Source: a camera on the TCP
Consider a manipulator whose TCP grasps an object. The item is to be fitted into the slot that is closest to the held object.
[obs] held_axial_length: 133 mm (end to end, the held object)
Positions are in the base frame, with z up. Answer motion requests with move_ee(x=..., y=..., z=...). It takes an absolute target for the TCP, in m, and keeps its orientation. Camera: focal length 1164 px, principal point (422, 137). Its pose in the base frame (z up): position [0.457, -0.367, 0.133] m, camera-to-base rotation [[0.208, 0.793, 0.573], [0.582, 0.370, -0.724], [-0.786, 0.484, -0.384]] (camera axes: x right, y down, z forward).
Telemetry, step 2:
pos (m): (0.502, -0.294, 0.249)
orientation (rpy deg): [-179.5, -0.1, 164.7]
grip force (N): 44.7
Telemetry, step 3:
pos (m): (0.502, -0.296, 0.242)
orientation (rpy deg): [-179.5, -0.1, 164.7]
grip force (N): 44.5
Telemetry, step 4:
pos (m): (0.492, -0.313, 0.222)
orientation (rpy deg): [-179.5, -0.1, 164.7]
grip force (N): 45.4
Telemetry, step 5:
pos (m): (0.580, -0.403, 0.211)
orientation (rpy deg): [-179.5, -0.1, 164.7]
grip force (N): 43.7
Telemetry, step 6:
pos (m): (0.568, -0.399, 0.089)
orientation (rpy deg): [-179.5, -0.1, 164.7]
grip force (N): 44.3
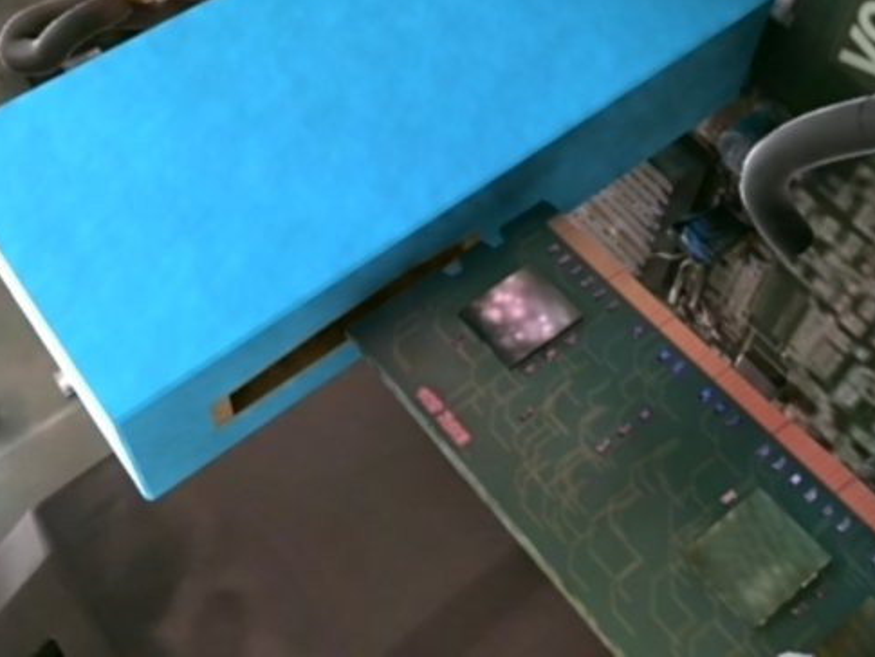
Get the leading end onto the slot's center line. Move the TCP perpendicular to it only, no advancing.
move_ee(x=0.571, y=-0.400, z=0.102)

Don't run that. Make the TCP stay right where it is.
move_ee(x=0.568, y=-0.399, z=0.089)
